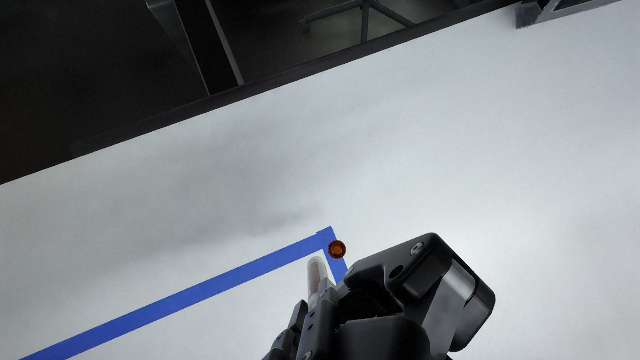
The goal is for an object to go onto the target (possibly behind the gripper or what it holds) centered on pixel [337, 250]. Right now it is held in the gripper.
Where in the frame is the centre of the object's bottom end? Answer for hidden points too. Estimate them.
x=316, y=265

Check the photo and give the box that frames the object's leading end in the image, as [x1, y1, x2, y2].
[307, 255, 325, 274]

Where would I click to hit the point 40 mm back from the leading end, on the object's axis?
x=318, y=280

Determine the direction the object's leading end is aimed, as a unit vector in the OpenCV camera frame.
[-0.06, 0.02, 1.00]

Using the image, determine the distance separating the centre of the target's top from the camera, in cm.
26.5 cm

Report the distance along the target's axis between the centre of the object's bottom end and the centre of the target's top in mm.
Can't tell exactly when looking along the axis: roughly 0 to 25 mm. A side view would help.

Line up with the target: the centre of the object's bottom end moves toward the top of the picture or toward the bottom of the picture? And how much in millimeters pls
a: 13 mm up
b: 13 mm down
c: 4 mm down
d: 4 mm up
a

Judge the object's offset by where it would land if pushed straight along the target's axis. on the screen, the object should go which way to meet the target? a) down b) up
b

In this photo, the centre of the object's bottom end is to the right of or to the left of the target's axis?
Left

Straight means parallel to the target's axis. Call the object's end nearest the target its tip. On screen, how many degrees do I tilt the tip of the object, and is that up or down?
7.9°, down

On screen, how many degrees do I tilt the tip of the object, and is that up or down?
7.9°, down
